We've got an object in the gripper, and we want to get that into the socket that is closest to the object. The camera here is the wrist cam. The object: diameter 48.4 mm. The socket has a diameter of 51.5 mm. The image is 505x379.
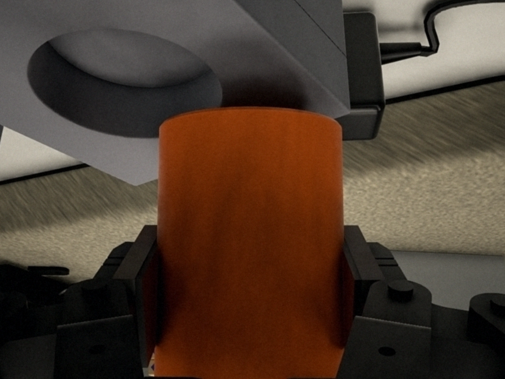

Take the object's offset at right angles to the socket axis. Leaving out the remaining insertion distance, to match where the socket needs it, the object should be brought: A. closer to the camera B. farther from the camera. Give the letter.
B
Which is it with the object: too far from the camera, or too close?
Too close to the camera, 4.7 mm.
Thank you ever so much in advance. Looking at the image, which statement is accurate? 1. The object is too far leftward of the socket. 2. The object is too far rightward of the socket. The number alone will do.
2
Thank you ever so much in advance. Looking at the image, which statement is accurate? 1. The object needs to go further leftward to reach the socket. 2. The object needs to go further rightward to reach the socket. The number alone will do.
1
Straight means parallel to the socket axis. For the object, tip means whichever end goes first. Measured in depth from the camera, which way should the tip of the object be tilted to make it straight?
Away from the camera
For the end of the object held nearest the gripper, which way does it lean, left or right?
right
